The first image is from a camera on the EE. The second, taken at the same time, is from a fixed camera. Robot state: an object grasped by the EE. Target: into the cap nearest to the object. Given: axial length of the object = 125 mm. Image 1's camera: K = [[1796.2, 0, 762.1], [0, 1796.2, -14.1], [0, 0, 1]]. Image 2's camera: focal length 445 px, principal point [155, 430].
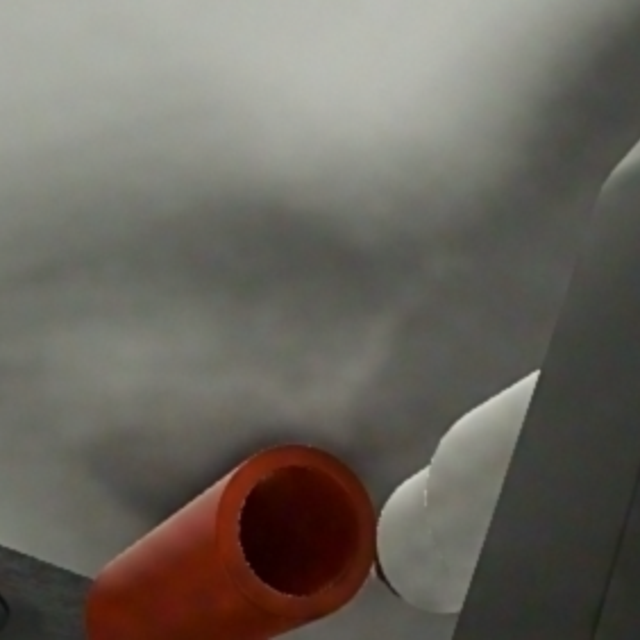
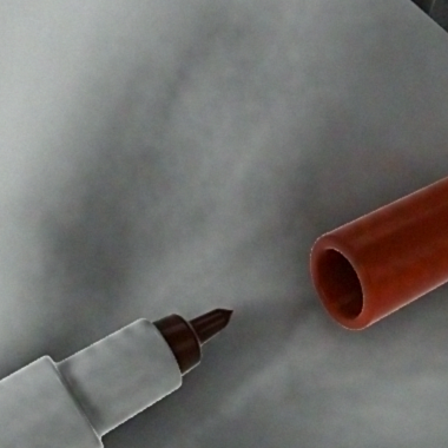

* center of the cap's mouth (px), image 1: [301, 529]
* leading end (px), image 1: [381, 571]
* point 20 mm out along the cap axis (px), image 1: [406, 470]
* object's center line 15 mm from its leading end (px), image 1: [455, 534]
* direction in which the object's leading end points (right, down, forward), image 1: [-0.54, 0.43, 0.73]
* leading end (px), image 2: [233, 310]
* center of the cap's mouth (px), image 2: [337, 285]
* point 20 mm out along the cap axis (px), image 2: [229, 341]
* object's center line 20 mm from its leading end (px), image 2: [114, 379]
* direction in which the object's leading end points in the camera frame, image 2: [0.85, -0.51, 0.11]
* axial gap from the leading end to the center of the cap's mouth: 19.4 mm
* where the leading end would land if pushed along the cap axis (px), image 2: [352, 249]
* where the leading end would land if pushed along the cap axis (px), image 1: [278, 622]
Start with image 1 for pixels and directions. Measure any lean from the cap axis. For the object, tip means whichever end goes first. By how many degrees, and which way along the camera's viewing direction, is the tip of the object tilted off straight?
7° away from the camera
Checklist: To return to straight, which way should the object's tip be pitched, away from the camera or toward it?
The tip should be pitched 7° toward the camera.
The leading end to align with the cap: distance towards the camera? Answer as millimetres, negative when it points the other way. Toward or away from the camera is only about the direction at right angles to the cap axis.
-5.8
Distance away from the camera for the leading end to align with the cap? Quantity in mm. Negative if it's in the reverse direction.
+5.8
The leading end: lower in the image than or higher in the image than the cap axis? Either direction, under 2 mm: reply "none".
lower
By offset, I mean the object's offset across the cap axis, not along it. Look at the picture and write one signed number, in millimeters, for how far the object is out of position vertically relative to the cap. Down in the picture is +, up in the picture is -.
+6.5 mm
